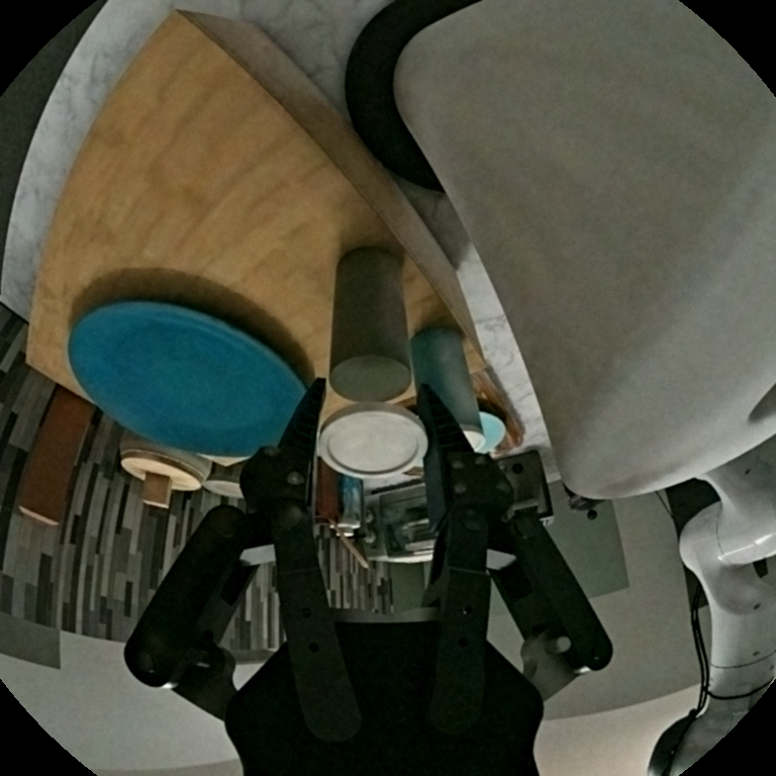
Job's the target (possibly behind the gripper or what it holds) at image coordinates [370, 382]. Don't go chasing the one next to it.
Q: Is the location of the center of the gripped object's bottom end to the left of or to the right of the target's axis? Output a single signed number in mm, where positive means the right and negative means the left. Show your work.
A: Leading end at (372, 439), target at (370, 382)
Gap along the axis ≈ 32.5 mm
Pushed straight on, it lands at (370, 372)
Its miss has a component of 0.6 px to the right
Scale that way ≈ 2.21 px/mm
Offset = 0.6 / 2.21 = 0.3 mm
Answer: +0.3

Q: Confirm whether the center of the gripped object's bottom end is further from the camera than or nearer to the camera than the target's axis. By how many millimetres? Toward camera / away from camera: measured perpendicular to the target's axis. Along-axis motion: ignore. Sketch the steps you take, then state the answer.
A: Leading end at (372, 439), target at (370, 382)
Gap along the axis ≈ 32.5 mm
Pushed straight on, it lands at (370, 372)
Its miss has a component of 9.1 px nearer to the camera
Scale that way ≈ 1.31 px/mm
Offset = 9.1 / 1.31 = 6.9 mm
Answer: 6.9 mm nearer

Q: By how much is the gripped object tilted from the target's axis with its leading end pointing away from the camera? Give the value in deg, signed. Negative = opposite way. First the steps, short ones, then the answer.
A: If it were straight, the gripped object would be seen about 64° from end-on
It's seen about 50° from end-on
Its rear end leans 64 - 50 = 14° nearer to the camera, so its leading end points further from the camera
Answer: +14

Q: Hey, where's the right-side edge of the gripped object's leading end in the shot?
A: (426, 438)

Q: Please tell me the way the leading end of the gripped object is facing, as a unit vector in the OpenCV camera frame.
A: [-0.04, -0.66, 0.75]
